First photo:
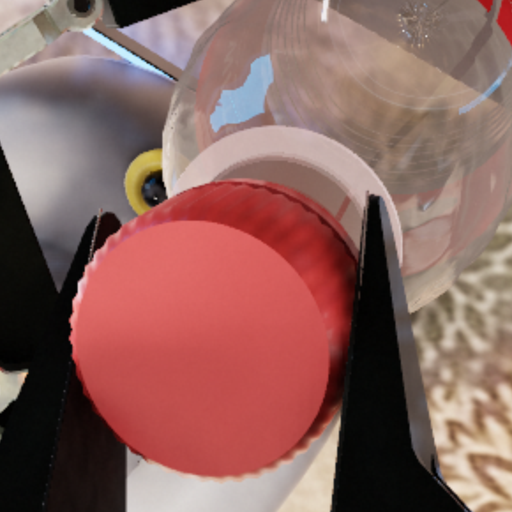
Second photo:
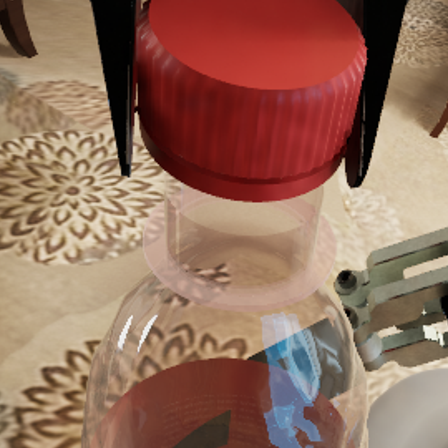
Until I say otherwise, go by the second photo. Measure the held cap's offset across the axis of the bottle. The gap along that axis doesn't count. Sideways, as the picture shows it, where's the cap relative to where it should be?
Too far left
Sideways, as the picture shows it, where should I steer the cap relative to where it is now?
Further right
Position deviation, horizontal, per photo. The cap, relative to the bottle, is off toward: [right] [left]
Left
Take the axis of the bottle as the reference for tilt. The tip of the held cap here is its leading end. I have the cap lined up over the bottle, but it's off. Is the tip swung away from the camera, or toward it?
Away from the camera.
